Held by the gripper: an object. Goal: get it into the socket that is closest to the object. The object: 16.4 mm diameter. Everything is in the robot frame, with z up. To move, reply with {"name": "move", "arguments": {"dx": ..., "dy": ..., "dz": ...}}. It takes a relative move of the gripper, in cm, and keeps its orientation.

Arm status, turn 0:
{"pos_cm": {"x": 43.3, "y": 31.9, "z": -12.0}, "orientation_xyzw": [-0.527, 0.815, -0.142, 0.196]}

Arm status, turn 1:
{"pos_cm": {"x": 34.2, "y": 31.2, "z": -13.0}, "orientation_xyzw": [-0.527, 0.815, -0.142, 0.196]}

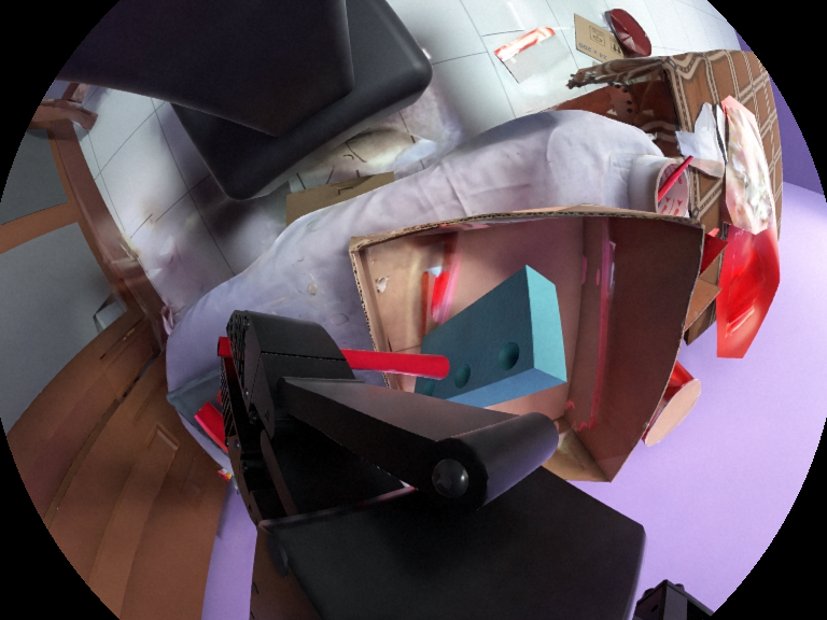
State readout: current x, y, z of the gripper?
{"x": 34.2, "y": 31.2, "z": -13.0}
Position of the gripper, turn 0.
{"x": 43.3, "y": 31.9, "z": -12.0}
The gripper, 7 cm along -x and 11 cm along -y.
{"name": "move", "arguments": {"dx": -7.0, "dy": -11.0, "dz": 0.0}}
